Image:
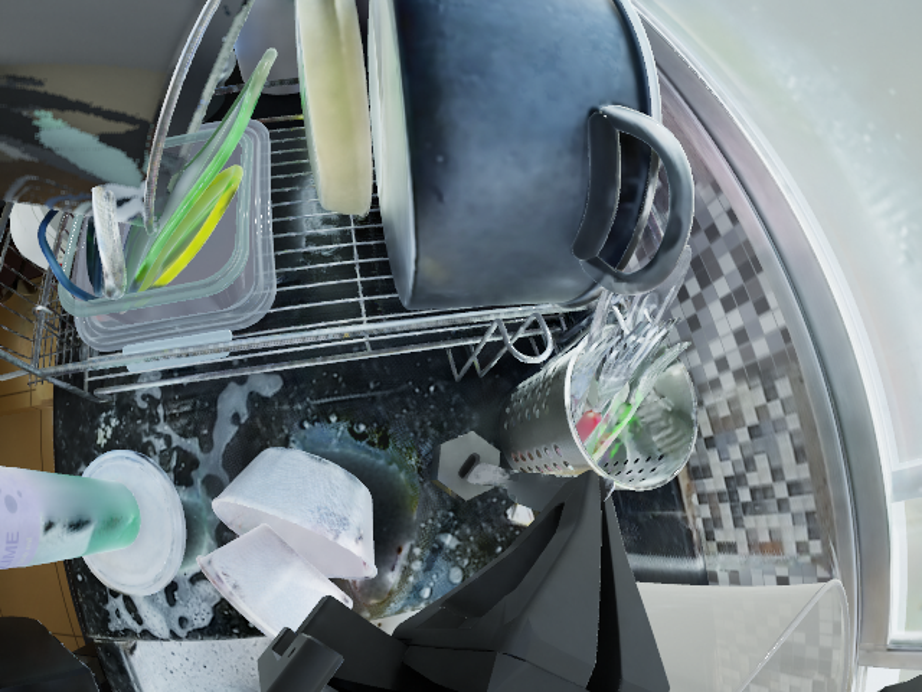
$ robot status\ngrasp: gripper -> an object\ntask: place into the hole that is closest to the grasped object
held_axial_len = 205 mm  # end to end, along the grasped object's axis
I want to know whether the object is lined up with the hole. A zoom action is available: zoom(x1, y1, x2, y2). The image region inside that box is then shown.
zoom(430, 410, 580, 560)
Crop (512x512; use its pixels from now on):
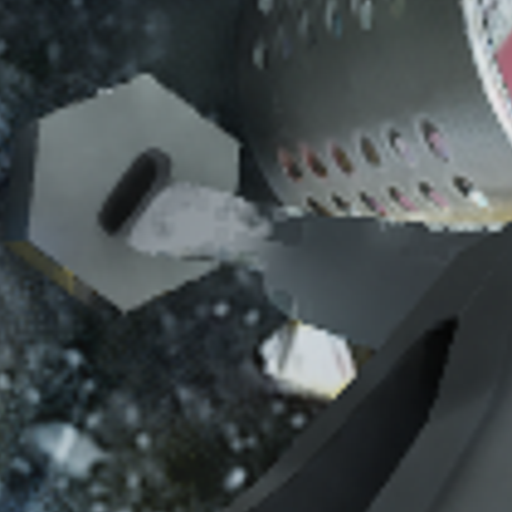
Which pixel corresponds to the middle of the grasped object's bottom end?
x=148, y=213
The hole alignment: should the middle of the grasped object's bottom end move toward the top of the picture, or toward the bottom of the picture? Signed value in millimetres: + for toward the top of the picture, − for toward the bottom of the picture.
6
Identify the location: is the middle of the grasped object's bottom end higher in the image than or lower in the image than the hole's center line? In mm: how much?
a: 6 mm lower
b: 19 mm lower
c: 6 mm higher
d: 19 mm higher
a
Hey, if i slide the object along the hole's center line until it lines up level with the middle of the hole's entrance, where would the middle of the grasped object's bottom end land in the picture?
x=145, y=214
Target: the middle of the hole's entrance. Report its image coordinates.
x=135, y=191
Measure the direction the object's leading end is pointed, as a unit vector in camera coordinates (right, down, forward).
[-0.16, 0.25, 0.95]
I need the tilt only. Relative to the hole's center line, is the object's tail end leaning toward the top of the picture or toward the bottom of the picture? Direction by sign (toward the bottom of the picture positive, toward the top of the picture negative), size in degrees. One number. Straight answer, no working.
4
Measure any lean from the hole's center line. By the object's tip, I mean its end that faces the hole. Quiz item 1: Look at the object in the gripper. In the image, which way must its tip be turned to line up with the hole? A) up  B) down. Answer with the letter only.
B
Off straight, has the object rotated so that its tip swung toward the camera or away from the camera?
Away from the camera
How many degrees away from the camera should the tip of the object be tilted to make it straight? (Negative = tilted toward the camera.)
-6°
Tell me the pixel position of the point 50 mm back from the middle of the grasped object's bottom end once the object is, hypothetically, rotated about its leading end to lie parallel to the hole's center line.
x=219, y=203
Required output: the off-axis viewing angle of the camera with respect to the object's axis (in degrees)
11 deg
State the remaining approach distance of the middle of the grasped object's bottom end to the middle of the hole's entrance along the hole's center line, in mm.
Unclear from this far: about 0 to 27 mm. A closer look would help.
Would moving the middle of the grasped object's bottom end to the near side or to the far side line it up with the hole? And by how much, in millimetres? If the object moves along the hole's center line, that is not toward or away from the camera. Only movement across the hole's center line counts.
Near side, 1 mm
